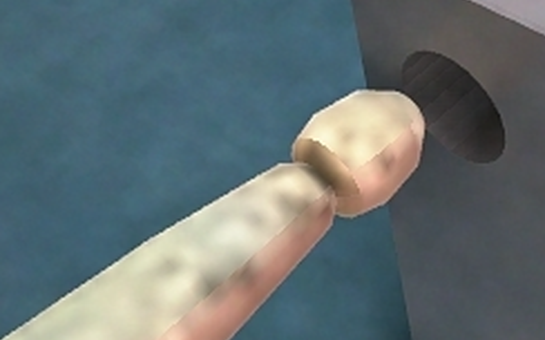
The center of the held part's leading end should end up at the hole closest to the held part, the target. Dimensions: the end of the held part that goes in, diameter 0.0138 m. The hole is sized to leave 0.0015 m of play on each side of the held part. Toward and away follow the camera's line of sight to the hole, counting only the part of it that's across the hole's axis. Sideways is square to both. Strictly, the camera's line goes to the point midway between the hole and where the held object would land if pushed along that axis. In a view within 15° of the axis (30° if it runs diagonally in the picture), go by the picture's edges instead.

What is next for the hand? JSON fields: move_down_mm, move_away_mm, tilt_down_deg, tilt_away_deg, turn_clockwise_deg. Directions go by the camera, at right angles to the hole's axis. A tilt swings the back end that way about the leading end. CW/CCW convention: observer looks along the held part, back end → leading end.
{"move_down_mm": 3.3, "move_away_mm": -5.1, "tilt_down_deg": 1, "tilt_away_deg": 4, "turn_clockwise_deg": 0}
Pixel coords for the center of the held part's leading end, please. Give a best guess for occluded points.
[412, 107]
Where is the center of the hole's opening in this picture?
[452, 108]
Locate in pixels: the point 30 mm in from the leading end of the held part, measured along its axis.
[241, 247]
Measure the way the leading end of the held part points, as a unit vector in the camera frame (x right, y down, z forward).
[0.66, -0.54, 0.51]
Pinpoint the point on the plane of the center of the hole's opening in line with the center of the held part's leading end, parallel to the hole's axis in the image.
[419, 101]
